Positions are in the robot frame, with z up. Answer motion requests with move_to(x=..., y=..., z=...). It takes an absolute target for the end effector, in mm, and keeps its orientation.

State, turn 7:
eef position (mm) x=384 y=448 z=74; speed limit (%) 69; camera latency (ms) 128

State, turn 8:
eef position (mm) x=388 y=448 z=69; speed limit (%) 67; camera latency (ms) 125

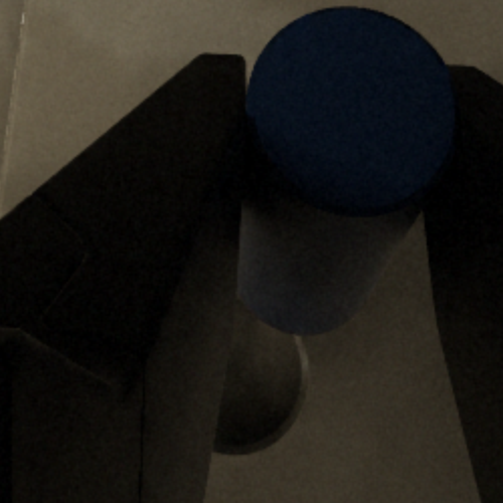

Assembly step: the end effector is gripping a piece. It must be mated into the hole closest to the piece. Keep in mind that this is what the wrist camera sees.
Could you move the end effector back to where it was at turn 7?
move_to(x=384, y=448, z=74)
